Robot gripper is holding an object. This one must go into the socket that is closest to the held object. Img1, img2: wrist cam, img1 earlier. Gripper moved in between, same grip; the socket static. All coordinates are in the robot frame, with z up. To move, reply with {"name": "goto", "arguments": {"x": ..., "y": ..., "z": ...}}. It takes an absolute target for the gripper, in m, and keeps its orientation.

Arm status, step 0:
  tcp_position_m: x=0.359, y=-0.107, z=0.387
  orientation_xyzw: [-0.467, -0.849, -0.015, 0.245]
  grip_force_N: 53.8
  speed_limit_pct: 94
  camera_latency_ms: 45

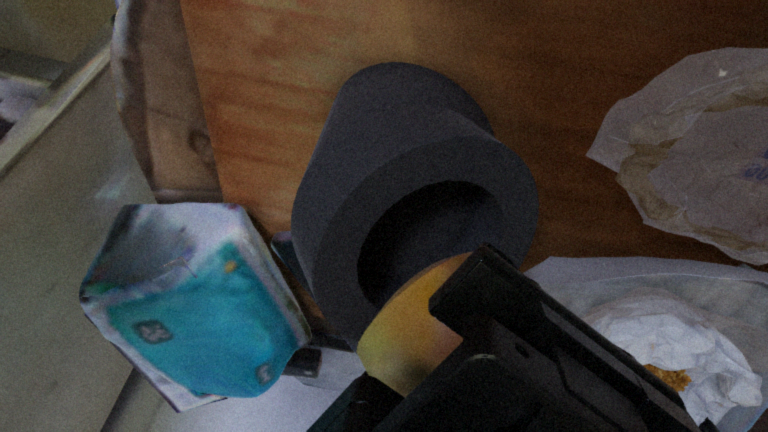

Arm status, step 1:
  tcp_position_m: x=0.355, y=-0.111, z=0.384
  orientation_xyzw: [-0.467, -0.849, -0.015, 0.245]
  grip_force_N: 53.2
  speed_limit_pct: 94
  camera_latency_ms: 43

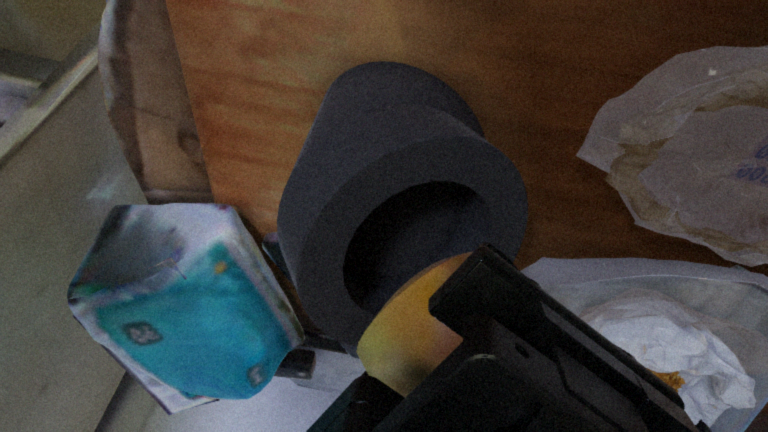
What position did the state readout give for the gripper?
x=0.355, y=-0.111, z=0.384
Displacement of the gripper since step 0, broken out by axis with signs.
x=-0.004, y=-0.004, z=-0.003
